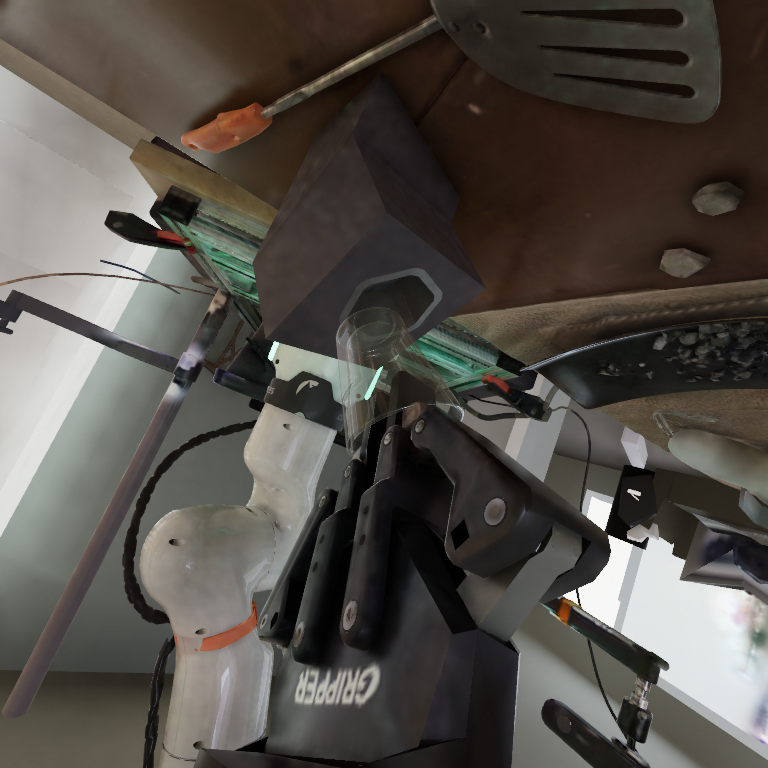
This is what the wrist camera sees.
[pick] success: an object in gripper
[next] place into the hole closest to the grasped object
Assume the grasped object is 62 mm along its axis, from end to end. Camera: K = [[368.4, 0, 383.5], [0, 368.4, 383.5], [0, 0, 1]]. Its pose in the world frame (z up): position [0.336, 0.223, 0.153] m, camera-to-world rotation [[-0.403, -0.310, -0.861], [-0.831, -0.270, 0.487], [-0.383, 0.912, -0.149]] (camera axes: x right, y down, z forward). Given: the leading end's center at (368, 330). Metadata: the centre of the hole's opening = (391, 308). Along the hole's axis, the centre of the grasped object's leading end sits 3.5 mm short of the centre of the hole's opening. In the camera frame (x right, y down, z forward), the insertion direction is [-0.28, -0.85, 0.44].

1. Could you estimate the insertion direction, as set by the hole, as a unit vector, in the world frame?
[0.00, 0.68, -0.74]

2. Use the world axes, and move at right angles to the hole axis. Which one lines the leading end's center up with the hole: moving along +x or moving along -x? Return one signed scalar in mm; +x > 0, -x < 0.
+2.4

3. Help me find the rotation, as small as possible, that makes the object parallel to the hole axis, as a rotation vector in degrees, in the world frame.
[-2, -3, -2]

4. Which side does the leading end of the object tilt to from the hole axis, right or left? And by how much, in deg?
Left, 1 degree

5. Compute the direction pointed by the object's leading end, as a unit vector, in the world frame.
[-0.06, 0.70, -0.71]

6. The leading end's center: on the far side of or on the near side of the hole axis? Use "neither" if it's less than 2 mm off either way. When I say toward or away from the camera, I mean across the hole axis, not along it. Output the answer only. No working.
Far side

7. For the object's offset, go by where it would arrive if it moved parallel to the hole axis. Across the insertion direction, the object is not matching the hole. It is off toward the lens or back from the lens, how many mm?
Back from the lens, 6.1 mm.

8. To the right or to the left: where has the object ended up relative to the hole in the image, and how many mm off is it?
To the left, 14.8 mm

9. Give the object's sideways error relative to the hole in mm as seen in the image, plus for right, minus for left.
-14.8 mm

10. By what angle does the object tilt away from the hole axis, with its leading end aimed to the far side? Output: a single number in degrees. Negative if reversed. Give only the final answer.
+4

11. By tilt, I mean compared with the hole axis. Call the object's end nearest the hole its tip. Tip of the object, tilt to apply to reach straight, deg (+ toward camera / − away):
4°

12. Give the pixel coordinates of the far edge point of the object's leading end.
(376, 348)

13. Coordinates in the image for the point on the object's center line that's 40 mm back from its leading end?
(391, 393)

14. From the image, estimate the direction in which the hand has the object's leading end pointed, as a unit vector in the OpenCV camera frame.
[-0.29, -0.82, 0.50]

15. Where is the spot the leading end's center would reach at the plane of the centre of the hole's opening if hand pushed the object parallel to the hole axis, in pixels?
(367, 325)
